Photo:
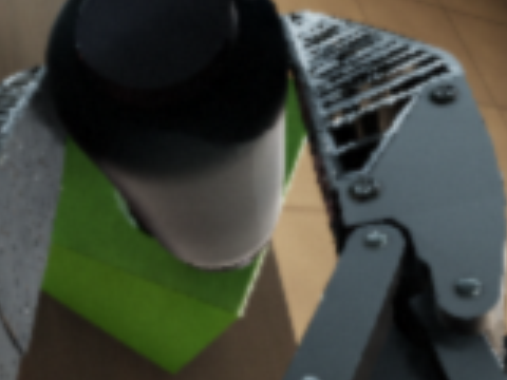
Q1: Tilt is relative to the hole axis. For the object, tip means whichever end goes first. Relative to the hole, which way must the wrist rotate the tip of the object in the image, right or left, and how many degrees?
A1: Left, 3 degrees
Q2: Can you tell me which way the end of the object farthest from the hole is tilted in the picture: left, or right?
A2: Left
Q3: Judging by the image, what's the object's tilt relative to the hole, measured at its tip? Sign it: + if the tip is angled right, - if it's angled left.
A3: 3°
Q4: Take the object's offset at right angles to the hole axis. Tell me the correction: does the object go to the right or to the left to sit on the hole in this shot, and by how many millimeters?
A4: To the left, 13 millimeters
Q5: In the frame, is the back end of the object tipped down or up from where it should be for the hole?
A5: up
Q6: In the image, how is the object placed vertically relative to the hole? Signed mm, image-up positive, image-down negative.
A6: -14 mm
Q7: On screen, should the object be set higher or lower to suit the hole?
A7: higher
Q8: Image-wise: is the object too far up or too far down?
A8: Too far down
